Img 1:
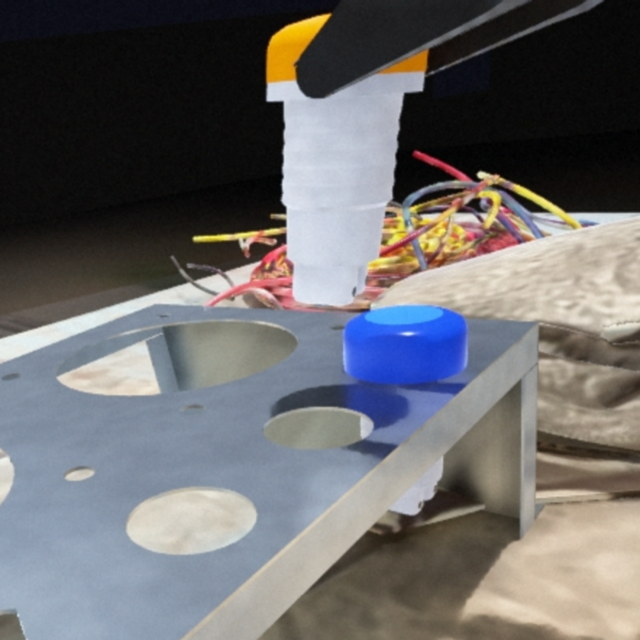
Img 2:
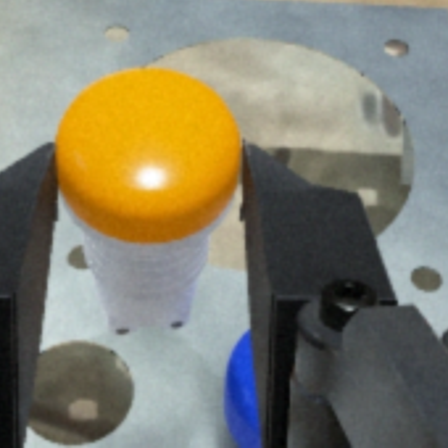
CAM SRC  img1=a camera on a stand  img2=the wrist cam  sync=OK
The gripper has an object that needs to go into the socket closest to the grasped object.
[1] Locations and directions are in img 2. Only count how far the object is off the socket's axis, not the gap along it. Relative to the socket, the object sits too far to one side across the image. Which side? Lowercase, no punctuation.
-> right
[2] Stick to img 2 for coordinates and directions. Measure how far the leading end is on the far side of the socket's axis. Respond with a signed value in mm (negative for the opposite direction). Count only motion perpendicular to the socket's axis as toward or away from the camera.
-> 1
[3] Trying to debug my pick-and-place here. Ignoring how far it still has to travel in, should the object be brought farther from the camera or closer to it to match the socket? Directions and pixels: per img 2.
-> Closer
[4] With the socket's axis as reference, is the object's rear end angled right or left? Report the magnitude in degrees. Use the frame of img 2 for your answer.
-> 0°
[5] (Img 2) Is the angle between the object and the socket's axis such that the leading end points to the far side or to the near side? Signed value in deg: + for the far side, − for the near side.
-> 6
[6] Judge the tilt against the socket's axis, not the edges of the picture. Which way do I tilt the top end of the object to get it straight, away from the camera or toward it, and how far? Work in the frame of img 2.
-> Away from the camera, 6 degrees
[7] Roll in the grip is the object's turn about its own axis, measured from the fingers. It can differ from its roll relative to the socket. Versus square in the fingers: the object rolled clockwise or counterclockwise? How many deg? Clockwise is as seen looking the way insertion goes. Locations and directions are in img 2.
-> 8° counterclockwise
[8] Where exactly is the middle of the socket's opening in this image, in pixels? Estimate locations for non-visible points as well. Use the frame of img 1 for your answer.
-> (316, 426)
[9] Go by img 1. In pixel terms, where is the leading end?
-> (329, 299)
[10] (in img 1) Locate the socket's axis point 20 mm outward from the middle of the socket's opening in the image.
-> (311, 331)
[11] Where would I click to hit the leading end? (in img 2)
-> (144, 306)
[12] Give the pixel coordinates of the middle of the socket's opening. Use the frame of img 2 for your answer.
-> (75, 391)
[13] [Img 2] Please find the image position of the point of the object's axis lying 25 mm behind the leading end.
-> (146, 224)
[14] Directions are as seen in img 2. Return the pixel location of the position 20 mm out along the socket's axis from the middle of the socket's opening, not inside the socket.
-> (71, 326)
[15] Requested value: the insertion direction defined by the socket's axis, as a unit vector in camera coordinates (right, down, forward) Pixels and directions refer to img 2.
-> [0.00, 0.78, 0.62]
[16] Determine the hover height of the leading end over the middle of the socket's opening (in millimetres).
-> 23
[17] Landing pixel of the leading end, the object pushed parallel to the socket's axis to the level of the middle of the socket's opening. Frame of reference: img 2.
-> (145, 381)
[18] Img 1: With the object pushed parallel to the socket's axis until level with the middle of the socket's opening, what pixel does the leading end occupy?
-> (334, 403)
